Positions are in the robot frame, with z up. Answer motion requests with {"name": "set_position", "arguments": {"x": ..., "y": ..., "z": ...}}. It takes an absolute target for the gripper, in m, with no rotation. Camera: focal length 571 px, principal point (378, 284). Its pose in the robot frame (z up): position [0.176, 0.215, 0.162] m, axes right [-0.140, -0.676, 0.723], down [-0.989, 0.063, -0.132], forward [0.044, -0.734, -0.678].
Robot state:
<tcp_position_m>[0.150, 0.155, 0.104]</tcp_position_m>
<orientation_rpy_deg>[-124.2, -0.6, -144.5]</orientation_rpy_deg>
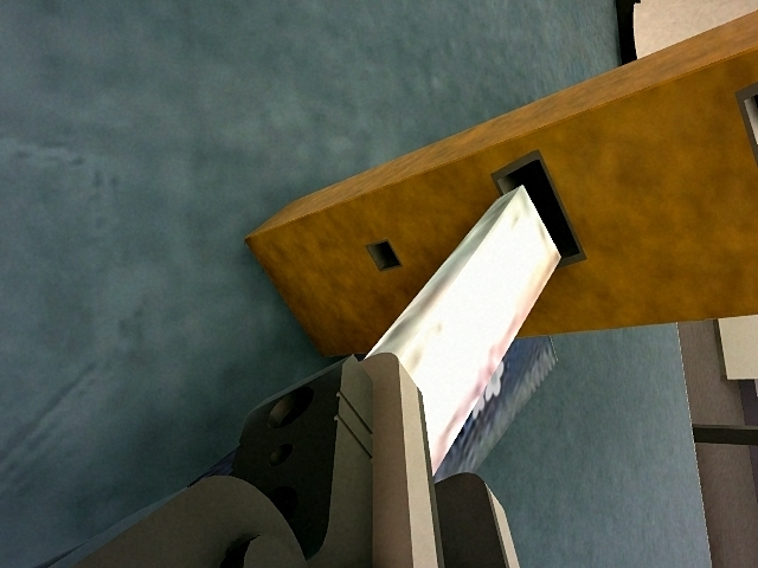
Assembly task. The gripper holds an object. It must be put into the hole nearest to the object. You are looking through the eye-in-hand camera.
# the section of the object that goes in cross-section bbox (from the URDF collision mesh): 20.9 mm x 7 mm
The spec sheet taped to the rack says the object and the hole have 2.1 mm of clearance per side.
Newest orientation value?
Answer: [-124.2, -0.6, -144.5]
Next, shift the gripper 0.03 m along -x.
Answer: {"name": "set_position", "arguments": {"x": 0.120, "y": 0.155, "z": 0.104}}
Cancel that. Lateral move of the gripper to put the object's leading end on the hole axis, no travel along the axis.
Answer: {"name": "set_position", "arguments": {"x": 0.150, "y": 0.155, "z": 0.104}}
